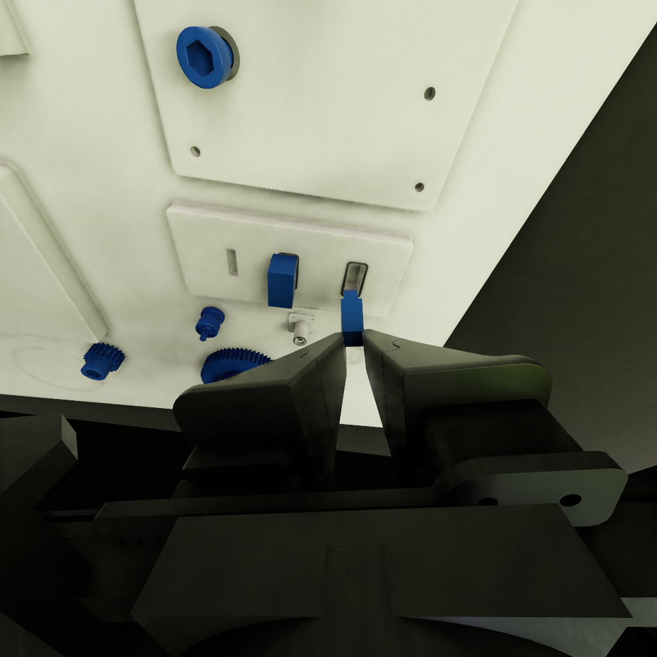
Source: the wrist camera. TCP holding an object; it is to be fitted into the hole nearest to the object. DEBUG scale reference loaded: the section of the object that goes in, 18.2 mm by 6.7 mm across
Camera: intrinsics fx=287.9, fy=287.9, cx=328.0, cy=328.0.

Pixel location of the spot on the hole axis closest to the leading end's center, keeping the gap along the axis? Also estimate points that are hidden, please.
(354, 297)

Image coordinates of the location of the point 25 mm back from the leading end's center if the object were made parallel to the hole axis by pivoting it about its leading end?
(351, 340)

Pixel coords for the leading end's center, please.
(349, 304)

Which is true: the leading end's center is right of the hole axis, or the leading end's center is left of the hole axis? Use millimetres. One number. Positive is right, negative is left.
-2.7

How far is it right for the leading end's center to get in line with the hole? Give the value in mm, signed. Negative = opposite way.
2.7

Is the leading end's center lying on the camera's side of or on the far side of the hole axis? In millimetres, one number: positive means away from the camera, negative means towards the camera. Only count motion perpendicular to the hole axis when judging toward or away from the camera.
4.0

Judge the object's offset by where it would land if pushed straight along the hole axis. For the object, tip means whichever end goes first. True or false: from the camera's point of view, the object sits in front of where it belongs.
False

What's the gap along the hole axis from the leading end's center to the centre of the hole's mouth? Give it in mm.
14.3 mm

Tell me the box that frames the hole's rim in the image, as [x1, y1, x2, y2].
[343, 264, 364, 295]

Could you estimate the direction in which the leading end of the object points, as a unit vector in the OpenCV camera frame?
[0.00, -0.67, 0.74]

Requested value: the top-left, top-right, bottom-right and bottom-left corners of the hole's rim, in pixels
(350, 264), (364, 266), (357, 295), (343, 293)

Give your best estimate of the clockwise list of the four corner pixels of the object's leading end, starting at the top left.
(343, 289), (357, 289), (355, 317), (343, 317)

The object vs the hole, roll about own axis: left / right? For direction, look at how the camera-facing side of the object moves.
Left

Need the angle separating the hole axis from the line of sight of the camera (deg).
36.8°

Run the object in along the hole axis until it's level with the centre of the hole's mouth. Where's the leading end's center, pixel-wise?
(349, 286)

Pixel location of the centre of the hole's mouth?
(353, 280)

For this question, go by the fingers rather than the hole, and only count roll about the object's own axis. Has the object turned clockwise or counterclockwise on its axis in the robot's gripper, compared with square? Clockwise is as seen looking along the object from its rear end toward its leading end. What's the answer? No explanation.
Clockwise

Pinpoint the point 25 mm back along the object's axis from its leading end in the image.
(352, 338)

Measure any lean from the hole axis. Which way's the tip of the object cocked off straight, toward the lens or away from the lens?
Away

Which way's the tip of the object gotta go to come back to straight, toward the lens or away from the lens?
Toward

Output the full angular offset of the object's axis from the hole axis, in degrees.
4.2°
